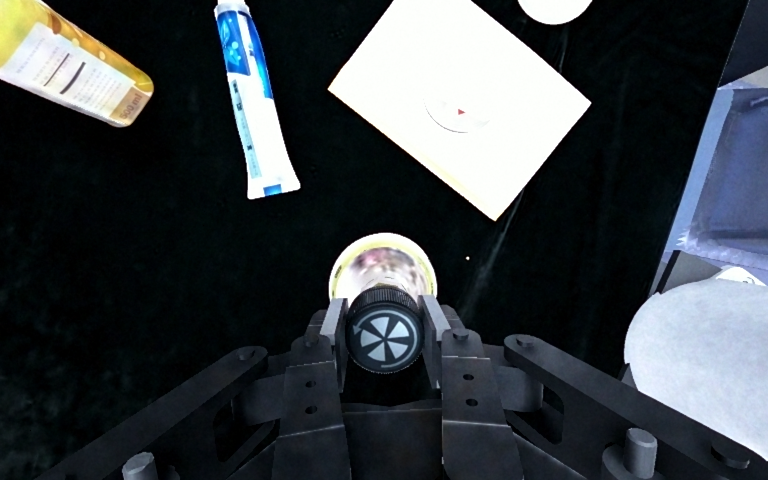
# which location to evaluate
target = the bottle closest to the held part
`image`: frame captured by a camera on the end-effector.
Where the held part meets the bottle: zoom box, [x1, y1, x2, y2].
[310, 250, 460, 400]
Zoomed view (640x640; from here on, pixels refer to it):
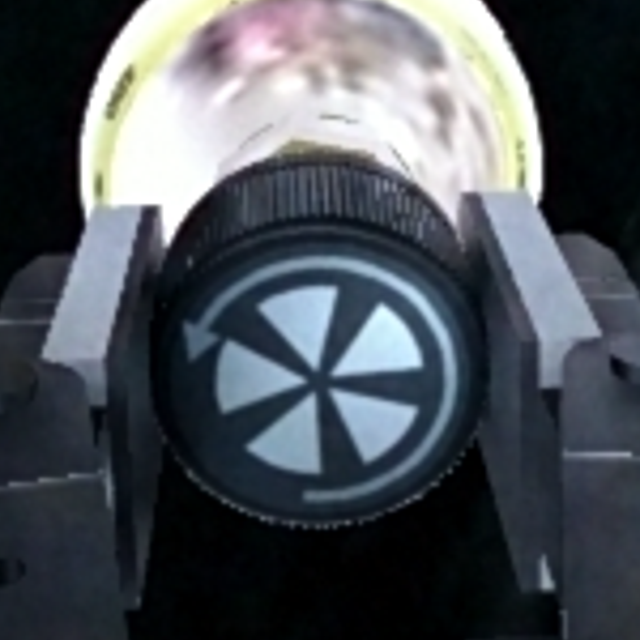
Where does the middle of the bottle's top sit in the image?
(316, 242)
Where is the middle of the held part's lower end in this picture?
(315, 297)
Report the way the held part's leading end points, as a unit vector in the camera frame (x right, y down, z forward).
[-0.02, -0.25, 0.97]
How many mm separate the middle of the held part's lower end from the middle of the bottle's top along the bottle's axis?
Hard to tell from nearly end-on: roughly 7 to 25 mm. A look from the side would settle it.
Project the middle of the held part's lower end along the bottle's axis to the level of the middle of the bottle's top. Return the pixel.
(314, 272)
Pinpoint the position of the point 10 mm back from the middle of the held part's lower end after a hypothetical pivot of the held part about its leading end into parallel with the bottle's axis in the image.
(316, 322)
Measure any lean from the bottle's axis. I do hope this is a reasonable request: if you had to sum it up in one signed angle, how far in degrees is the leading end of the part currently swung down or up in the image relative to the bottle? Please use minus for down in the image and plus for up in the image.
+14°
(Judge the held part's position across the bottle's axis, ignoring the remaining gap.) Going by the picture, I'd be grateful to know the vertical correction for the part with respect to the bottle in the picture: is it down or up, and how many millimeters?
Up, 3.3 mm
